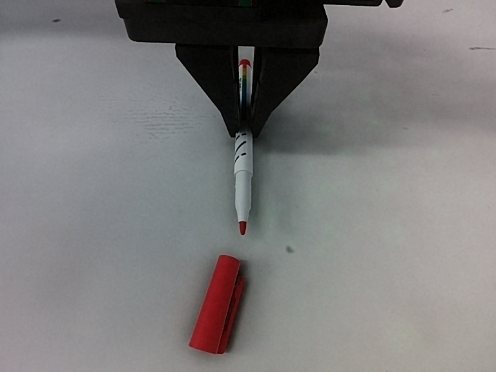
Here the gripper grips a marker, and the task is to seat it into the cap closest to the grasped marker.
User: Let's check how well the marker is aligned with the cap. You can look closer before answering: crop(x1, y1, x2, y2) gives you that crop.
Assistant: crop(190, 160, 300, 270)
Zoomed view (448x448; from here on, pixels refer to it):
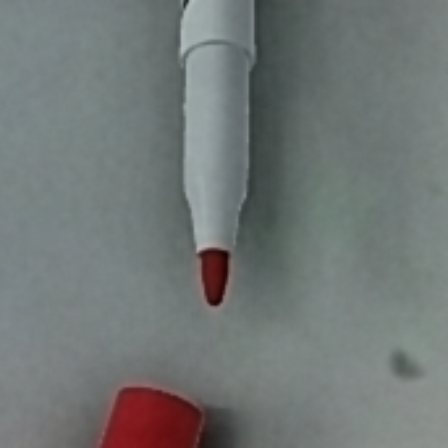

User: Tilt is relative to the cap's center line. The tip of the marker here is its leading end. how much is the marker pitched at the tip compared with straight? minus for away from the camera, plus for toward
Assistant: +2°

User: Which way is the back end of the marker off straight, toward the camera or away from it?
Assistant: Away from the camera, by 2°.

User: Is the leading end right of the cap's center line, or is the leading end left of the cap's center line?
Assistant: Right

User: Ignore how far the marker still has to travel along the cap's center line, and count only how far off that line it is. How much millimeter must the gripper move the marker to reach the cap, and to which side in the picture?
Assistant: 2.8 mm to the left

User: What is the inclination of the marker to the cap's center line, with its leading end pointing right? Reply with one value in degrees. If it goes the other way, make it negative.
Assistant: 14

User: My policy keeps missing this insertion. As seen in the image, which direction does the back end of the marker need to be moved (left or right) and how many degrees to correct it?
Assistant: Right, 14 degrees

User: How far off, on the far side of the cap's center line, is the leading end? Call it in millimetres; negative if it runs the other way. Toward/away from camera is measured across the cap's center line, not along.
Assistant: -8.0

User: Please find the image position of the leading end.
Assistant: [214, 306]

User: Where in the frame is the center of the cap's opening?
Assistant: [161, 403]

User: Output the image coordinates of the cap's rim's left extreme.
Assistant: [123, 392]

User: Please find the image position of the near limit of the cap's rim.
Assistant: [164, 392]

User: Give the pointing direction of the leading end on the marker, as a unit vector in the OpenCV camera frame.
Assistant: [0.00, 0.84, -0.54]

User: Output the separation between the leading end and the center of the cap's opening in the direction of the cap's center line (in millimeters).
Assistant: 10.7 mm

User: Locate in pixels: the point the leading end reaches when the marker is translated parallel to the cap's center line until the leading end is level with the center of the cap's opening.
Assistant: [189, 391]

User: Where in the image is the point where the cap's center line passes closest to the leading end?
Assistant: [185, 322]
